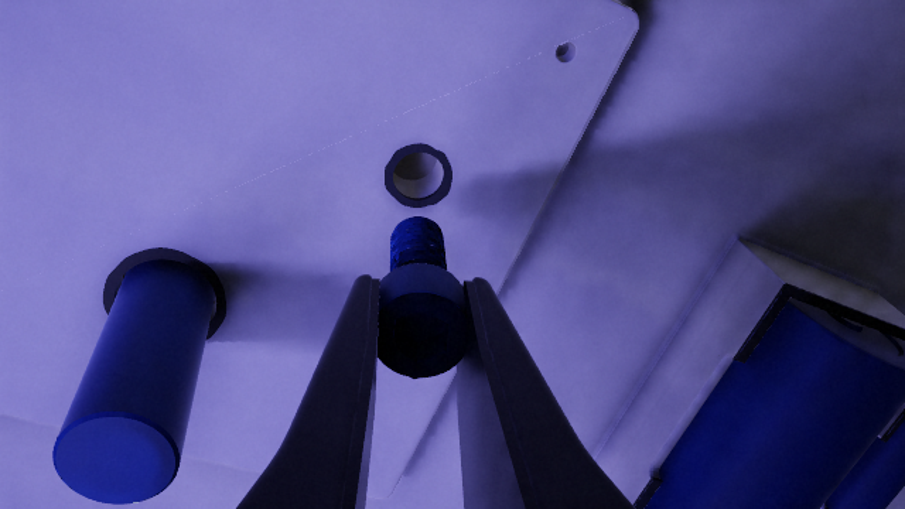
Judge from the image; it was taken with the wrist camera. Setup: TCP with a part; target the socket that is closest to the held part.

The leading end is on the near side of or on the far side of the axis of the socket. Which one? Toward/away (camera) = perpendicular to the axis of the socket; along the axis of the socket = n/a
Far side
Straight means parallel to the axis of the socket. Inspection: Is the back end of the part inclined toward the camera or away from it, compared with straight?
The back end is inclined 2° toward the camera.
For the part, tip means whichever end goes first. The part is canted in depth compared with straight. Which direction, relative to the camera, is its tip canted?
Away from the camera
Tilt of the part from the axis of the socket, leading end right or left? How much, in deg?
Right, 6 degrees
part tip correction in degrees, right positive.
-6
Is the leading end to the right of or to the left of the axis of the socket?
Left
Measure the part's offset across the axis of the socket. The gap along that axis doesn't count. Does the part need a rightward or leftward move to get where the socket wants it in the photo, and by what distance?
Rightward, 3.0 mm
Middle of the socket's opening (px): [418, 176]
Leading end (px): [417, 238]
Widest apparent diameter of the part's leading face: 53 px
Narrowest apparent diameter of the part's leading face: 47 px
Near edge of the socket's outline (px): [412, 153]
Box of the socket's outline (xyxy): [392, 152, 444, 200]
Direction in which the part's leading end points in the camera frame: [-0.04, -0.45, 0.89]
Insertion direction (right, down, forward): [-0.15, -0.46, 0.88]
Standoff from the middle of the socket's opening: 17.0 mm
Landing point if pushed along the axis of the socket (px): [405, 195]
